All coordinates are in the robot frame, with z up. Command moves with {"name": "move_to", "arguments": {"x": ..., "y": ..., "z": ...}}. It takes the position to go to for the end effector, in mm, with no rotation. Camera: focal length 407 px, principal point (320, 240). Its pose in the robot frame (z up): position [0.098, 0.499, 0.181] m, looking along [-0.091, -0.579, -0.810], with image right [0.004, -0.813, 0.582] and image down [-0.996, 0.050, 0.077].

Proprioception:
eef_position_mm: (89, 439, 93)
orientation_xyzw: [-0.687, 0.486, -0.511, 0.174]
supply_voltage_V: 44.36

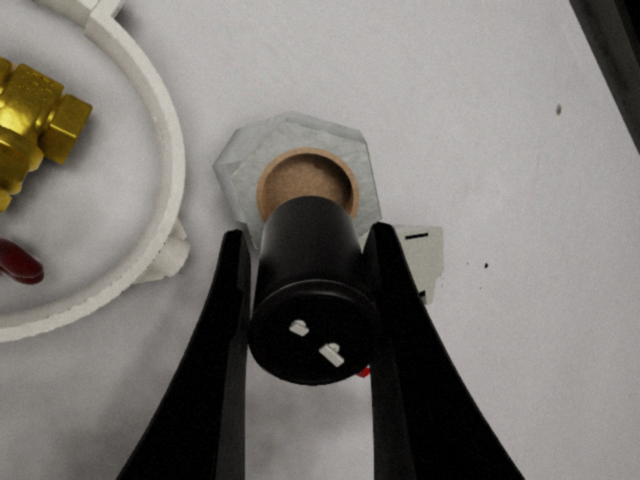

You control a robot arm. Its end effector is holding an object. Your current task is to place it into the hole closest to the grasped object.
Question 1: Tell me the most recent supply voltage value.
44.36 V
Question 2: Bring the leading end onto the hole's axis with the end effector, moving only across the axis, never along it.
{"name": "move_to", "arguments": {"x": 94, "y": 441, "z": 94}}
